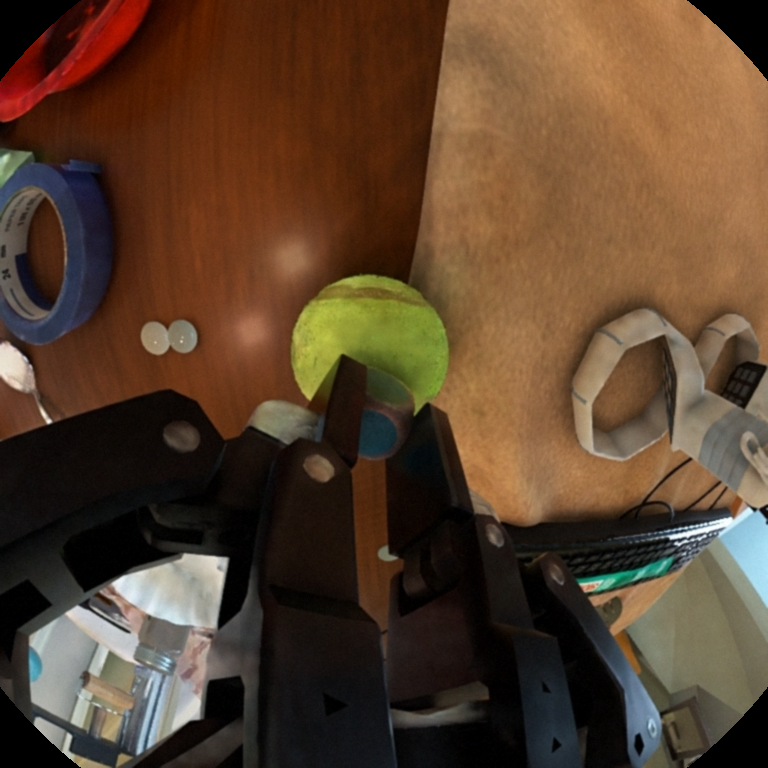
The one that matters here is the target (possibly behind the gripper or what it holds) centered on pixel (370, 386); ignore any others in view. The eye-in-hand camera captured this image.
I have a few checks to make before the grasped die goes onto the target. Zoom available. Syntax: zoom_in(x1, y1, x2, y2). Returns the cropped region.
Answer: zoom_in(310, 340, 420, 450)
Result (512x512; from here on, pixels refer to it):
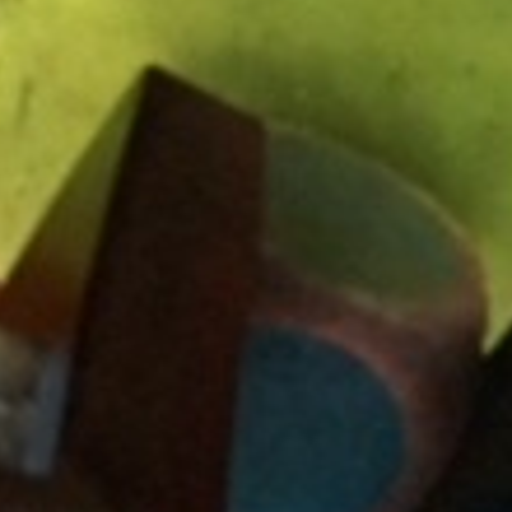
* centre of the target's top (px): (282, 217)
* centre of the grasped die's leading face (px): (289, 255)
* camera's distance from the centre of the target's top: 10.9 cm
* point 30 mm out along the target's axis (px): (281, 471)
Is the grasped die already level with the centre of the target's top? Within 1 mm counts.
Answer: no
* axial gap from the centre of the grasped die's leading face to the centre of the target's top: 5 mm
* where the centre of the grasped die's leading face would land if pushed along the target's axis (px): (289, 220)
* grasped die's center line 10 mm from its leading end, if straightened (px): (289, 332)
